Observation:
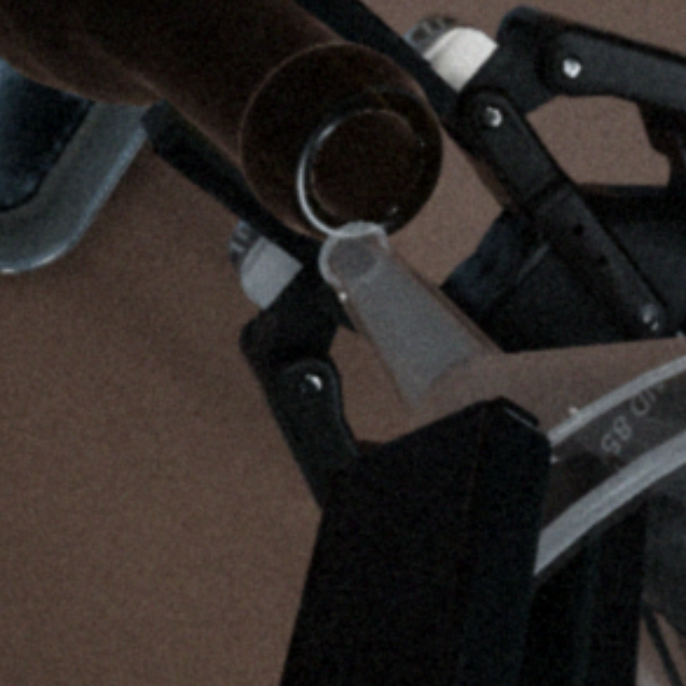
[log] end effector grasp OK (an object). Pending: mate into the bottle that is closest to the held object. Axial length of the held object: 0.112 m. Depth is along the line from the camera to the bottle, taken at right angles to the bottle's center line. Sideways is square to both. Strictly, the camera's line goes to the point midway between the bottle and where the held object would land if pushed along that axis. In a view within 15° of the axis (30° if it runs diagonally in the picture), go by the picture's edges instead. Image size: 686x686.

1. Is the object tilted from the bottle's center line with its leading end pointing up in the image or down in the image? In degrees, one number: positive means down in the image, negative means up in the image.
-4
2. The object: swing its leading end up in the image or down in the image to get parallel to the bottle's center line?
down
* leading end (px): (352, 252)
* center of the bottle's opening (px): (369, 168)
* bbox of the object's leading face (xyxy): [317, 219, 387, 286]
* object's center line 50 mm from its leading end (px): (489, 431)
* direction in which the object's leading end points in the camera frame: [-0.43, -0.38, 0.82]
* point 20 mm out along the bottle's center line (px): (427, 218)
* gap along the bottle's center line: 0.0036 m
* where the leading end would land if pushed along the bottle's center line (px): (343, 243)
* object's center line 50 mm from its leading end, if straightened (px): (511, 413)
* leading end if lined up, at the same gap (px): (379, 176)
